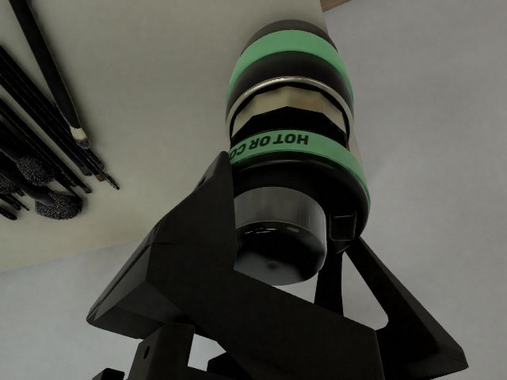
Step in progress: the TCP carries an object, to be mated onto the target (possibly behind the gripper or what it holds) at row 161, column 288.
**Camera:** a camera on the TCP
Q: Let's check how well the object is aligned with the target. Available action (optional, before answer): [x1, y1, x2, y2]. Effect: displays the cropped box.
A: [110, 0, 390, 280]
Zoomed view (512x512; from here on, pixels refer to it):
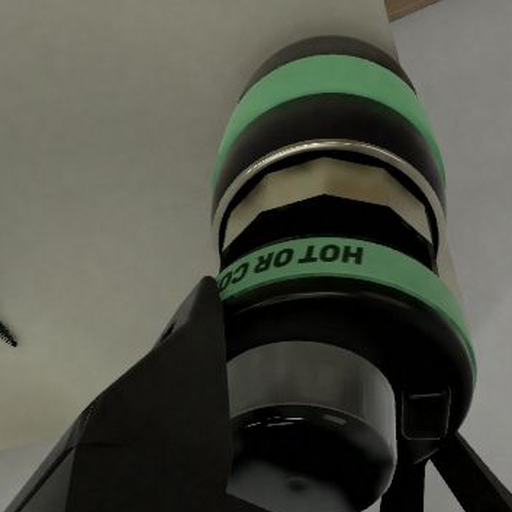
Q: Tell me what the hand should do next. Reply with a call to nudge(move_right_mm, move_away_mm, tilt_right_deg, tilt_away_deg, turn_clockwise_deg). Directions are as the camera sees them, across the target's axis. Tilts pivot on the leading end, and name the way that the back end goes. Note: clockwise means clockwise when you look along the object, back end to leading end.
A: nudge(0.7, -3.8, 0, 0, 0)
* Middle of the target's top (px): (326, 295)
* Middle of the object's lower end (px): (323, 341)
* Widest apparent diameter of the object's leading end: 263 px
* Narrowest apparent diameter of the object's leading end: 191 px
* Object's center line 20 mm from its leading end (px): (323, 395)
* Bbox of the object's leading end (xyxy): [195, 230, 458, 422]
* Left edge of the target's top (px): (216, 296)
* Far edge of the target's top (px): (326, 372)
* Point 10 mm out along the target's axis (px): (326, 317)
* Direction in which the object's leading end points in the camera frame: [0.08, -0.70, 0.71]
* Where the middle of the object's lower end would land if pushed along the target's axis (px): (323, 305)
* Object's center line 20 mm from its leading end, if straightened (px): (323, 395)
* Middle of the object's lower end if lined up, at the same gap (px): (326, 331)
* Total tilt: 0 deg
